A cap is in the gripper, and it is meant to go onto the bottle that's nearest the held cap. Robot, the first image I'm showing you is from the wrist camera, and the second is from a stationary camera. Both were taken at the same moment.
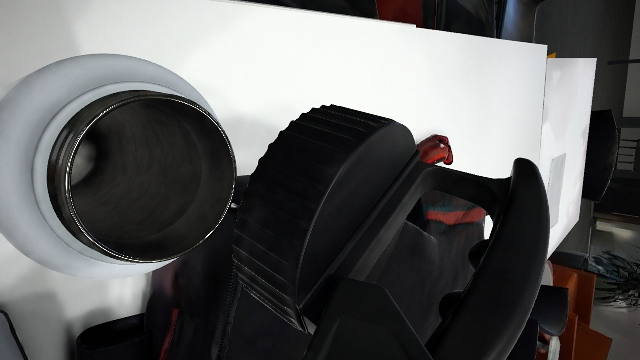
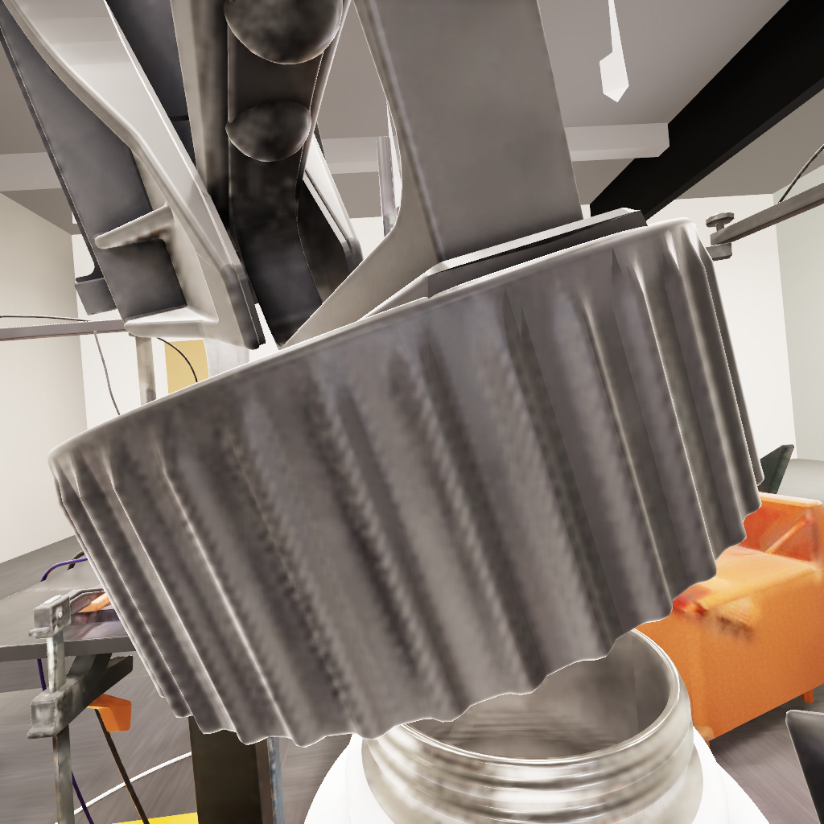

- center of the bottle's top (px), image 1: x=164, y=180
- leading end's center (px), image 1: x=308, y=203
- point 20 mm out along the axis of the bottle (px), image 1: x=192, y=188
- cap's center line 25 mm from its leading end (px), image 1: x=372, y=234
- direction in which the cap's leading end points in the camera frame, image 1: [-0.80, -0.33, 0.50]
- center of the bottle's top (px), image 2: x=513, y=655
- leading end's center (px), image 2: x=440, y=512
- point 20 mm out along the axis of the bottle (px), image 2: x=505, y=552
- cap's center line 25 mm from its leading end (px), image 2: x=371, y=326
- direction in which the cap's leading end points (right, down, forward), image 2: [0.34, 0.93, 0.12]
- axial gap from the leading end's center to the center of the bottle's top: 35.4 mm
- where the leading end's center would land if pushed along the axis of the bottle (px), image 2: x=461, y=789
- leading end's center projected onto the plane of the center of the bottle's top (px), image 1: x=248, y=189
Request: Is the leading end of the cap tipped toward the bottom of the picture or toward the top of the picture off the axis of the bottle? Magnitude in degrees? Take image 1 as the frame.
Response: 9 degrees up
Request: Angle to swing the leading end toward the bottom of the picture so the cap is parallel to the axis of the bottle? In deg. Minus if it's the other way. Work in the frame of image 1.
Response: 9
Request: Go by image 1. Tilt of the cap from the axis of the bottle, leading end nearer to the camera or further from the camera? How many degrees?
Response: 15 degrees nearer
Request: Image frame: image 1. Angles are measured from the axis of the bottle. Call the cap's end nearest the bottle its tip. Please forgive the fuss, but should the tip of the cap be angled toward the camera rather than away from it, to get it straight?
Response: No
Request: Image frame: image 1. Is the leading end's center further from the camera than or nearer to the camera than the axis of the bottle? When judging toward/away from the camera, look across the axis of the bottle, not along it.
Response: further
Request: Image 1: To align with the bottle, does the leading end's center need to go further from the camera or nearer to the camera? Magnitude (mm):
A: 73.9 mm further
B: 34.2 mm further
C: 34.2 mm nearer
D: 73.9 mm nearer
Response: C
